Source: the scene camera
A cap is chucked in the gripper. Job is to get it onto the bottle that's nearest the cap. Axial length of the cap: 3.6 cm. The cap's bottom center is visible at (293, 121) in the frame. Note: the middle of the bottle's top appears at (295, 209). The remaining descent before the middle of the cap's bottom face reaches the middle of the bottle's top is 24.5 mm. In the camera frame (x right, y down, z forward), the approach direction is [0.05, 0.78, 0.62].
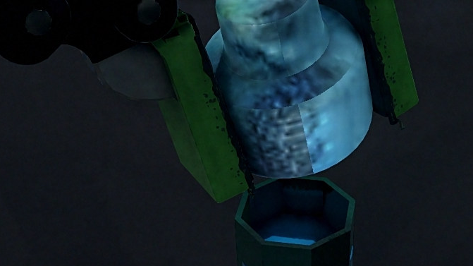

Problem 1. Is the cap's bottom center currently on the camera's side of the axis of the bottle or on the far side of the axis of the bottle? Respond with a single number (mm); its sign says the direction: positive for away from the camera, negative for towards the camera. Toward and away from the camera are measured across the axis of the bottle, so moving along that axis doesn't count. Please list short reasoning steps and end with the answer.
Bottom at (293, 121), bottle at (295, 209)
Gap along the axis ≈ 24.5 mm
Pushed straight on, it lands at (293, 208)
Its miss has a component of 0.9 px away from the camera
Scale that way ≈ 2.64 px/mm
Offset = 0.9 / 2.64 = 0.3 mm
=> +0.3
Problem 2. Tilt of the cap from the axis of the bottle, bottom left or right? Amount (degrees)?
right, 9°
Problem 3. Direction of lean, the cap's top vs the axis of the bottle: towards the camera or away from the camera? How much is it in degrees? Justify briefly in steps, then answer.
If it were straight, the cap would be seen about 57° from end-on
It's seen about 45° from end-on
Its top leans 57 - 45 = 12° towards the camera, so its bottom points away from the camera
=> towards, 12°
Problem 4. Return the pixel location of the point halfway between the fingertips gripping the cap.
(301, 139)
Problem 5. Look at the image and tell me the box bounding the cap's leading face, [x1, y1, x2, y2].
[217, 67, 372, 182]
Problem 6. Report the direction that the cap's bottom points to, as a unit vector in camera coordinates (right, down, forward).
[0.22, 0.62, 0.75]
